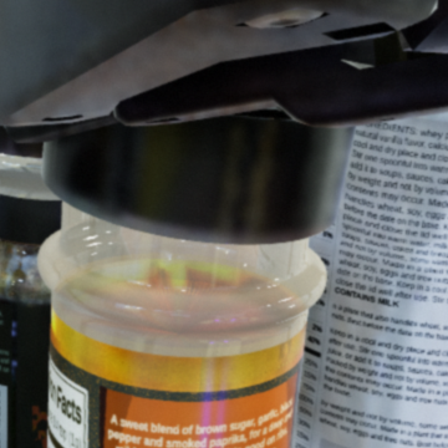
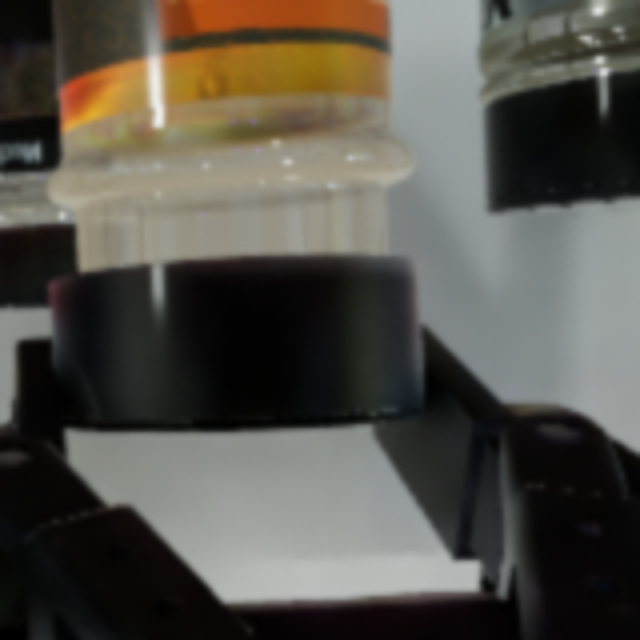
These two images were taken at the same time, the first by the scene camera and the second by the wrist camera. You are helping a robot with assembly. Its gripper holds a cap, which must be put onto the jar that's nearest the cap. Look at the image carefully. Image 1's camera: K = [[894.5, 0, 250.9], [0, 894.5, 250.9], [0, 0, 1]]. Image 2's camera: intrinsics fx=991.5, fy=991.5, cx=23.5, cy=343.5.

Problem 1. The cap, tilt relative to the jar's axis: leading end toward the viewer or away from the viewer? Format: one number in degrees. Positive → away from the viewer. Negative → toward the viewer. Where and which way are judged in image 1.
3
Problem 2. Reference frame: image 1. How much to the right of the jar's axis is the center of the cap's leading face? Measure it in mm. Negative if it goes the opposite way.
0.5
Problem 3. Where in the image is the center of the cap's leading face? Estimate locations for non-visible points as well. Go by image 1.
(192, 187)
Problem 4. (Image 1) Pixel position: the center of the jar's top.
(185, 245)
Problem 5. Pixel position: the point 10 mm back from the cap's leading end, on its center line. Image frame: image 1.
(199, 136)
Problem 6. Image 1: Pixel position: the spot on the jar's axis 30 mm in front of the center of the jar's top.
(196, 87)
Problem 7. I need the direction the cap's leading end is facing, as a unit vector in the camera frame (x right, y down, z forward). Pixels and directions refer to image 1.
[-0.16, 0.92, 0.36]
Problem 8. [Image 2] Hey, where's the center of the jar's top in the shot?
(225, 201)
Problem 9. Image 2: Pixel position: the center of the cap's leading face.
(227, 275)
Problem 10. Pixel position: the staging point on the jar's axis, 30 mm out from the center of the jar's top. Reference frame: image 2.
(235, 394)
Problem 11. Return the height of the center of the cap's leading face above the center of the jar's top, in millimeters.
11.4
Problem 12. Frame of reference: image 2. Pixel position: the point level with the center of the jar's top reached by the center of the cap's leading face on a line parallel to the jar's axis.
(223, 201)
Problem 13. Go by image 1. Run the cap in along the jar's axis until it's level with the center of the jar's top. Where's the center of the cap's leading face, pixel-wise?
(187, 245)
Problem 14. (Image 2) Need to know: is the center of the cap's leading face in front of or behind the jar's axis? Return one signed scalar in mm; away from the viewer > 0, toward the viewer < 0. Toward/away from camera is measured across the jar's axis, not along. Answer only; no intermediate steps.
-0.3
